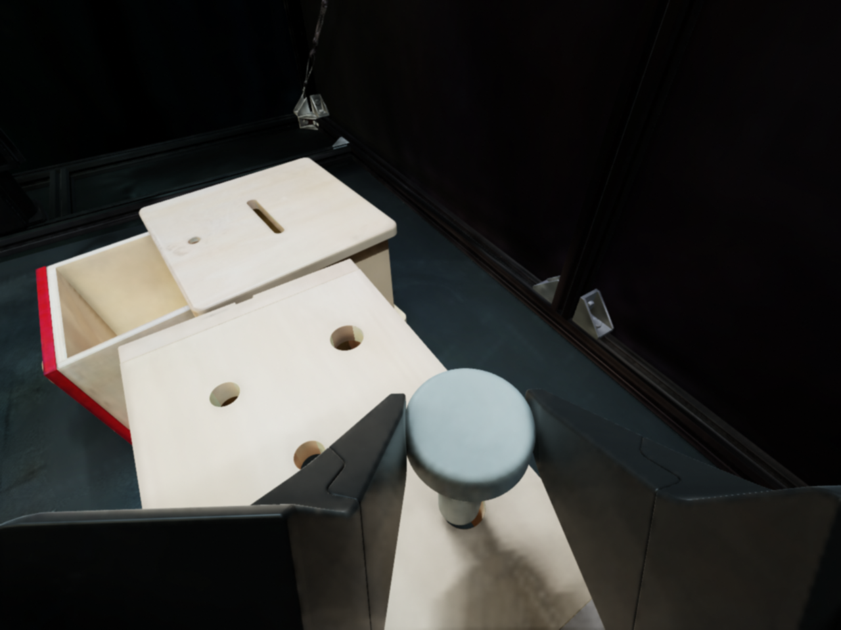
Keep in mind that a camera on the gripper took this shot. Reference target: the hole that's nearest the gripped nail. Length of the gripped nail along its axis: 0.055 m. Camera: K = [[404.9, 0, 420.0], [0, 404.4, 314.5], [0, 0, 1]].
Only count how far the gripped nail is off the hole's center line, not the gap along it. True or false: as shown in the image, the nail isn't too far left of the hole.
False
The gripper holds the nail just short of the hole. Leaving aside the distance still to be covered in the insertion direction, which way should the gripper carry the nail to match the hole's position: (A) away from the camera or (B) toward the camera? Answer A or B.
A
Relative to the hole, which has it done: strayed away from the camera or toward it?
toward
